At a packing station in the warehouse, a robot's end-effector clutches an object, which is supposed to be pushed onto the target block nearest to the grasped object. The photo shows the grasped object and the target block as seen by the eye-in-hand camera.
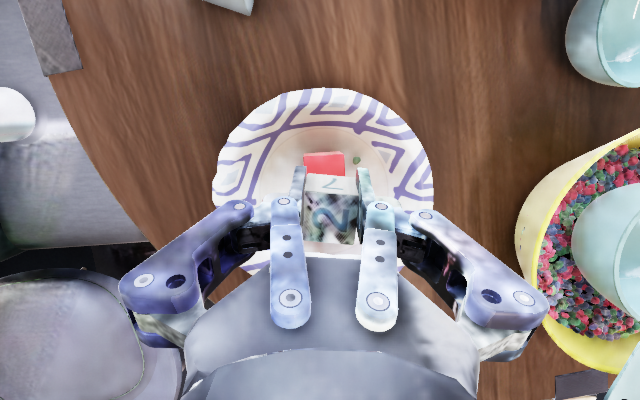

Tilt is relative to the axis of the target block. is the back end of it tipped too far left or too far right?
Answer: left
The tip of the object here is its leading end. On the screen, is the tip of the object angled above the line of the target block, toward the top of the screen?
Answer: Yes
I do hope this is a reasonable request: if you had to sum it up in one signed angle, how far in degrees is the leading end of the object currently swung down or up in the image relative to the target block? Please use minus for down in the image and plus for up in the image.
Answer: +11°
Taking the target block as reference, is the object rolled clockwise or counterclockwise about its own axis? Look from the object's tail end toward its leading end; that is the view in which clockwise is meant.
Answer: Clockwise
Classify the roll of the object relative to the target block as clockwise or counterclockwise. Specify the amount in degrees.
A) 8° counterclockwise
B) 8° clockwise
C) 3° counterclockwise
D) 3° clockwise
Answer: B
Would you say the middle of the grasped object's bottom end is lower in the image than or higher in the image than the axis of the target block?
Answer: Higher
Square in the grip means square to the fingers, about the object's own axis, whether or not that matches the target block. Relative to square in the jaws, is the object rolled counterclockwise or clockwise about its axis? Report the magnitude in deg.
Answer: Clockwise, 3°
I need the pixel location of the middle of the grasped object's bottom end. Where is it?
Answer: (329, 197)
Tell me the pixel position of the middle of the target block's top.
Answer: (326, 198)
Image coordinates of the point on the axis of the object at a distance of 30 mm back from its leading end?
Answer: (329, 219)
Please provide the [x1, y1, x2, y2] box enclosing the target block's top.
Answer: [302, 153, 348, 240]
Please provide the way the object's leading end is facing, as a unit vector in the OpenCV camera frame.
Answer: [0.03, -0.39, 0.92]
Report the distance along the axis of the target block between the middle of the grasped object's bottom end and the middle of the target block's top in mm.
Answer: Can't tell exactly from nearly end-on: roughly 9 to 32 mm. A look from the side would settle it.
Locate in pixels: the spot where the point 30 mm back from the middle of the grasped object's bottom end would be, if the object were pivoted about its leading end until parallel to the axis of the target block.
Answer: (334, 209)
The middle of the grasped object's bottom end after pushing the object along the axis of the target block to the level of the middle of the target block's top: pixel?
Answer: (327, 190)
